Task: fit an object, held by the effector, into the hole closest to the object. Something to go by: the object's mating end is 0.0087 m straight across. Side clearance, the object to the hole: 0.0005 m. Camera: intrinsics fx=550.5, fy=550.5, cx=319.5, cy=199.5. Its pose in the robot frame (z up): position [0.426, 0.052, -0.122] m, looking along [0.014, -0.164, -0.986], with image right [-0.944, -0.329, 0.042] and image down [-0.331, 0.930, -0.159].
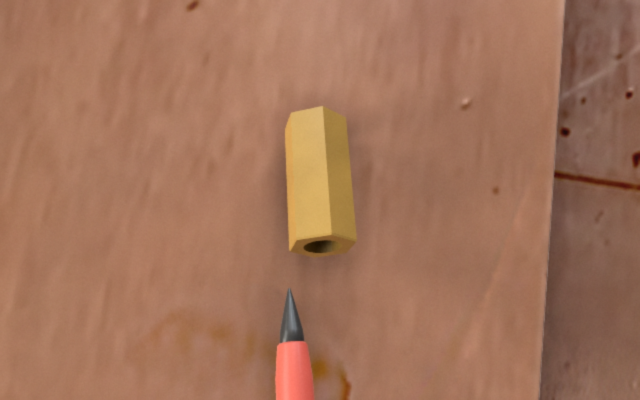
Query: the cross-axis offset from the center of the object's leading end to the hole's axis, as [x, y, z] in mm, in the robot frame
[-7.9, -4.2, 3.5]
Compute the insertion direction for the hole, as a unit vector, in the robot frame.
[0.36, -0.90, -0.25]
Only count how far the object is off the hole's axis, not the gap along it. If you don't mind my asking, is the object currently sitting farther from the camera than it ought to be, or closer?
farther
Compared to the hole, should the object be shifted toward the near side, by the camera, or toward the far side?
Toward the near side, 3.5 mm.
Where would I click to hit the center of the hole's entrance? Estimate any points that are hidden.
(322,246)
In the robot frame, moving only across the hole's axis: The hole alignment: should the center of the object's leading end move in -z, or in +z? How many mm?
+z, 3.5 mm
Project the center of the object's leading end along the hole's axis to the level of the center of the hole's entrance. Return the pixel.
(287,252)
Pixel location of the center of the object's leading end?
(289,288)
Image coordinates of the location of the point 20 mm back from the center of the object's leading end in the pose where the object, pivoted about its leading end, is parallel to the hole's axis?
(292,371)
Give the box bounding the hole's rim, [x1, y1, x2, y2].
[303, 240, 341, 252]
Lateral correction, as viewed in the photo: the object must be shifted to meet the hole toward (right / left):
Right
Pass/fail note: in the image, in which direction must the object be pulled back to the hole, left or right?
Right
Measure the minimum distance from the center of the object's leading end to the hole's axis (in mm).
9.6 mm
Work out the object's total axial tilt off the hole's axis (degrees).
1°
